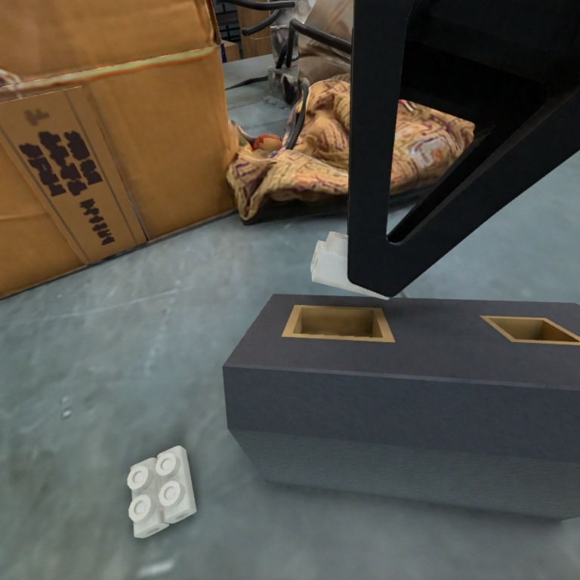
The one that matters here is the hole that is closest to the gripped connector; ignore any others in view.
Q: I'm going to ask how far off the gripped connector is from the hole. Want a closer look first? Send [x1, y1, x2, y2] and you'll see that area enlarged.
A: [270, 220, 430, 380]
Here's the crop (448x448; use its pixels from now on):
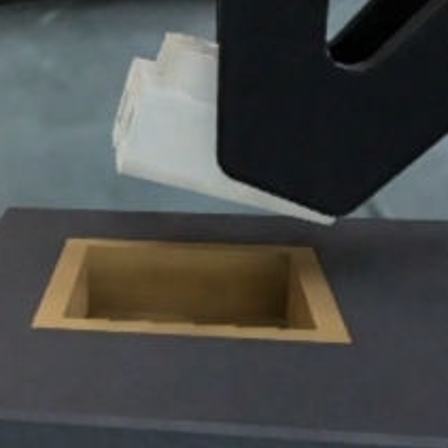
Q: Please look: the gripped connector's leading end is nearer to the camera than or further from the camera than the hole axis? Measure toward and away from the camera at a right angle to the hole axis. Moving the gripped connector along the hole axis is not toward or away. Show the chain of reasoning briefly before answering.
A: Leading end at (211, 177), hole at (187, 282)
Gap along the axis ≈ 9.5 mm
Pushed straight in, it lands at (208, 252)
Its miss has a component of 30.9 px further from the camera
Scale that way ≈ 3.05 px/mm
Offset = 30.9 / 3.05 = 10.1 mm
Answer: further
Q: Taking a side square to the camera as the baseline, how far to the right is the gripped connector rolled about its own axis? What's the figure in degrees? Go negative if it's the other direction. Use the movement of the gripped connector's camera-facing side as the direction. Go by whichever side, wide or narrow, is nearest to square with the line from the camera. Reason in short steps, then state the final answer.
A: Across its leading end, its midline runs from (115, 153) to (306, 201)
Square to the camera, that would run from (116, 148) to (310, 207)
So it's rolled about 13° to the right
Answer: +13
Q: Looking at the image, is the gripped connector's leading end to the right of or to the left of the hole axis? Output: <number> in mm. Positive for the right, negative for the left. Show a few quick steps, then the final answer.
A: Leading end at (211, 177), hole at (187, 282)
Gap along the axis ≈ 9.5 mm
Pushed straight in, it lands at (208, 252)
Its miss has a component of 20.3 px to the right
Scale that way ≈ 8.75 px/mm
Offset = 20.3 / 8.75 = 2.3 mm
Answer: +2.3
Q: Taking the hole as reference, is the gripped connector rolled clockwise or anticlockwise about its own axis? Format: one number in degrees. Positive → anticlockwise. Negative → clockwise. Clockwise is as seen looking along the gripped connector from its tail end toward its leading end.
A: +7
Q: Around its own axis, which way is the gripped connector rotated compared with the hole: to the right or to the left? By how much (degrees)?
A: 7 degrees right
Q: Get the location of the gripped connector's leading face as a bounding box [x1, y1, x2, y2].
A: [112, 133, 330, 230]
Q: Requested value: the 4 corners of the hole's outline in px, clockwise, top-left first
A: (87, 245), (291, 253), (317, 330), (62, 317)
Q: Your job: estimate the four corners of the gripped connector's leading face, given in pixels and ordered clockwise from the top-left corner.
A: (112, 133), (287, 177), (330, 230), (118, 177)
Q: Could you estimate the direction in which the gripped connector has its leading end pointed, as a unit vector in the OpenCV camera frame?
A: [-0.24, 0.92, 0.30]
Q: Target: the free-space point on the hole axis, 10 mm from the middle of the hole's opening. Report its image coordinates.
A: (190, 196)
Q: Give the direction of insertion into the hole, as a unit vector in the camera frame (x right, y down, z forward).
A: [0.01, 0.96, 0.28]
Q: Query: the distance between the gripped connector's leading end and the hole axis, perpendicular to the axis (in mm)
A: 10.4
